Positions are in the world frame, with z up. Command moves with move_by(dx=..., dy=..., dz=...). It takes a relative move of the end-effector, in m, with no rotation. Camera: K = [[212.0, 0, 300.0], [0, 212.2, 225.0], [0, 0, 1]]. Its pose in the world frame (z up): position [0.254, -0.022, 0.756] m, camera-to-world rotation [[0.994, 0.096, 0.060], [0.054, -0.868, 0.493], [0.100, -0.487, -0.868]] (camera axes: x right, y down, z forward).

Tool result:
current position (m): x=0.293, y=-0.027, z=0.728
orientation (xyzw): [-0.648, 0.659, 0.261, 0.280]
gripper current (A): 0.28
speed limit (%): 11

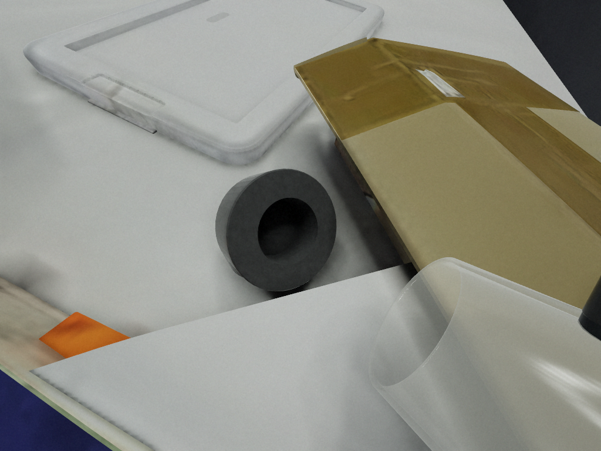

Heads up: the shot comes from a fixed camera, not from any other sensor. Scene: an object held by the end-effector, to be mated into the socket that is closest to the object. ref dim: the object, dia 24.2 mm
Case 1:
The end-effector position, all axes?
x=0.293, y=-0.027, z=0.728

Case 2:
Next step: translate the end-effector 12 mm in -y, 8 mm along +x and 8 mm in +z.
move_by(dx=0.008, dy=-0.012, dz=0.008)

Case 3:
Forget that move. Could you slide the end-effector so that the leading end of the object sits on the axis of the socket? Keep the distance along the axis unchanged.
move_by(dx=0.003, dy=0.007, dz=0.003)
